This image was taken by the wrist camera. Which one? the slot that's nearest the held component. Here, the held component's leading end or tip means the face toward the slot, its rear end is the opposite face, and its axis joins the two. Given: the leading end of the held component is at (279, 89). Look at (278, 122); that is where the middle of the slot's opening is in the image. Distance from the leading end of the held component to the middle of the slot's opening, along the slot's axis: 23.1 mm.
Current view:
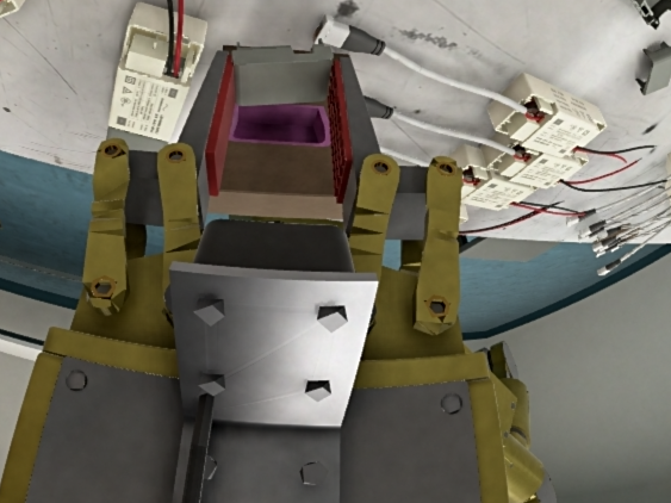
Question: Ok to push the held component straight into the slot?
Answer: No. Swing the held component's rear end 4° right, pivoting on its leading end. Turn it 6° clockwise, as seen from its rear end. Shift the held component 2 mm right. Then slide it straight in.
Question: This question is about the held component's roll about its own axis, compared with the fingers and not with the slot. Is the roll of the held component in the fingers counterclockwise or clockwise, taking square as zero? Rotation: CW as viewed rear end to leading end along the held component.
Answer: counterclockwise
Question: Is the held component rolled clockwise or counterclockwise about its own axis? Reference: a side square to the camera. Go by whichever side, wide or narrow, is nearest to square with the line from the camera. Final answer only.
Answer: counterclockwise
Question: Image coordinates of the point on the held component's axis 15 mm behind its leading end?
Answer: (280, 65)
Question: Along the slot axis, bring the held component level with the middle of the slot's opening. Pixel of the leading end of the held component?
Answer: (274, 122)
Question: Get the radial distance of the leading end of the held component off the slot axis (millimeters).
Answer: 2
